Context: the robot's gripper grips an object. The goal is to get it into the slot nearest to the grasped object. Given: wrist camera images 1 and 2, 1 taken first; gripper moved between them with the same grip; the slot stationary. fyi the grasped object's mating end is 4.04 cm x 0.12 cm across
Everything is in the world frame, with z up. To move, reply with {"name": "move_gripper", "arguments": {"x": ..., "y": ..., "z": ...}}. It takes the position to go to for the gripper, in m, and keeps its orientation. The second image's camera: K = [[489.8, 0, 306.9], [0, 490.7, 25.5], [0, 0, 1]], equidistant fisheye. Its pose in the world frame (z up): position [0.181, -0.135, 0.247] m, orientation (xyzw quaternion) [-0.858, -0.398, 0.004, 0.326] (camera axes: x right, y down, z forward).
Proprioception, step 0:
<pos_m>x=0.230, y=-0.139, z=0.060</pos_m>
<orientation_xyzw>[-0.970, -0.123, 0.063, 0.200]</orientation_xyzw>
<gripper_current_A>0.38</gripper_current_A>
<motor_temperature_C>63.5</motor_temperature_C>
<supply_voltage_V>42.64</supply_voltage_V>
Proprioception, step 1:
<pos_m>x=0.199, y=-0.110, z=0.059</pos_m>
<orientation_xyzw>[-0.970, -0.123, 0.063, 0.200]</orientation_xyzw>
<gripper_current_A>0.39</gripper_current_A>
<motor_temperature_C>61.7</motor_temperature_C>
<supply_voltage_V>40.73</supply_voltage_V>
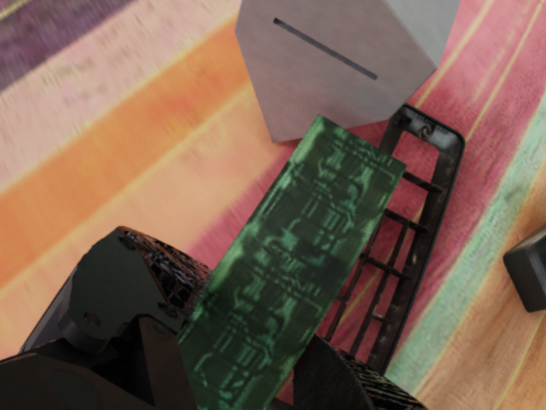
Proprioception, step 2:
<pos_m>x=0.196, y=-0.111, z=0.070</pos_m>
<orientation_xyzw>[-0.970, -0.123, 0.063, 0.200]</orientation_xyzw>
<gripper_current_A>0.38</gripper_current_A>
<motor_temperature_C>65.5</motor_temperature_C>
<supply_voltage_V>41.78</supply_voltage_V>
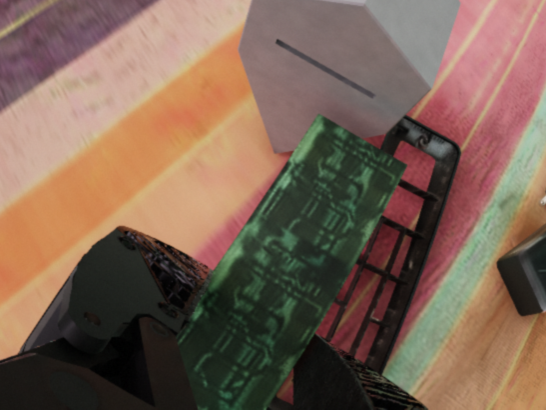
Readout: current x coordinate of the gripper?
0.196 m
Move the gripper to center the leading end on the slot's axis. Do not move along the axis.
{"name": "move_gripper", "arguments": {"x": 0.171, "y": -0.120, "z": 0.085}}
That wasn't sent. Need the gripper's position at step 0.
x=0.230, y=-0.139, z=0.060
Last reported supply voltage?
41.78 V
